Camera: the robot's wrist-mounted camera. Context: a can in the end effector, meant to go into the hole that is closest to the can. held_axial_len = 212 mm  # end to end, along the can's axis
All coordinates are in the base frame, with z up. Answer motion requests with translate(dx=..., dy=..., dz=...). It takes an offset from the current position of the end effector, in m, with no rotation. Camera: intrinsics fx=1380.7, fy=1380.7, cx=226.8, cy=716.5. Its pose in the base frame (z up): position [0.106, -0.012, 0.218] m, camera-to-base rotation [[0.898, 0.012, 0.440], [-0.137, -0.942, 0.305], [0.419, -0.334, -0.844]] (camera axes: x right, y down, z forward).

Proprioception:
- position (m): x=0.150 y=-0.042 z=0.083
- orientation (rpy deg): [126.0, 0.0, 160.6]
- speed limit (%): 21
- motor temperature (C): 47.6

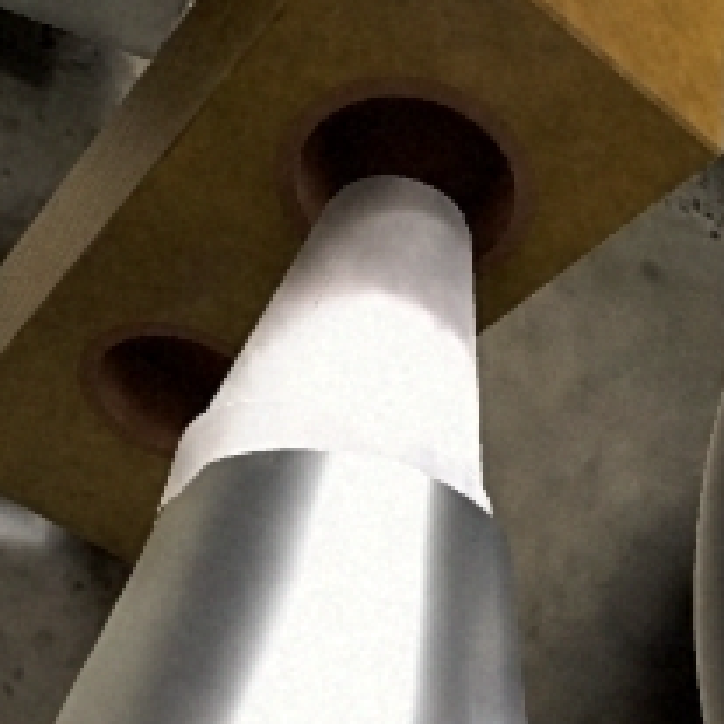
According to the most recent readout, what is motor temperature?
47.6 C

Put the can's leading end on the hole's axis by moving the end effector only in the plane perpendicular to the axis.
translate(dx=0.001, dy=0.000, dz=-0.002)
